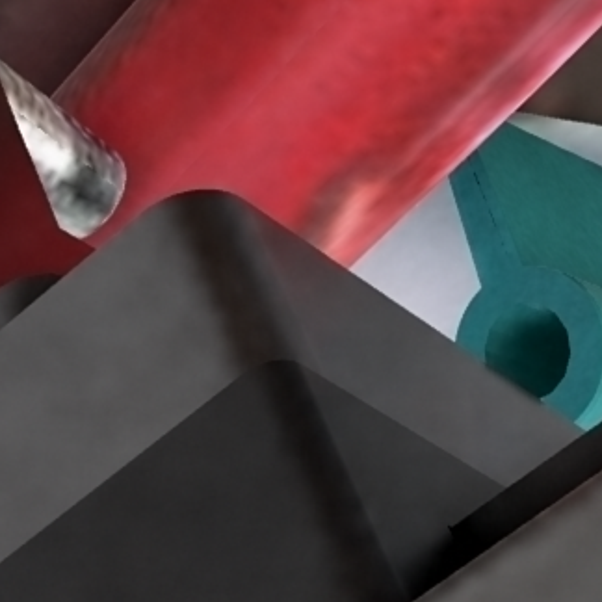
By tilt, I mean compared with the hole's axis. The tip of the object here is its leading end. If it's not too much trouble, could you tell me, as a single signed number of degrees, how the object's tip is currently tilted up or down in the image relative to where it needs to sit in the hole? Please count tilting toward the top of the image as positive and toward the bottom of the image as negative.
-15°

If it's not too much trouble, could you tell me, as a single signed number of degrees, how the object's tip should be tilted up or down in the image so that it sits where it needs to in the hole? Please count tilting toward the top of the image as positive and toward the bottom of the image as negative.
+15°

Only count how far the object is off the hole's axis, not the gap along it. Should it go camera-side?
Yes.

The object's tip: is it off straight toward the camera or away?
Toward, by 4°.

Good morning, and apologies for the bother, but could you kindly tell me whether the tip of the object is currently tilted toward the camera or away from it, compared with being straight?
Toward

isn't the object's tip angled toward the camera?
yes
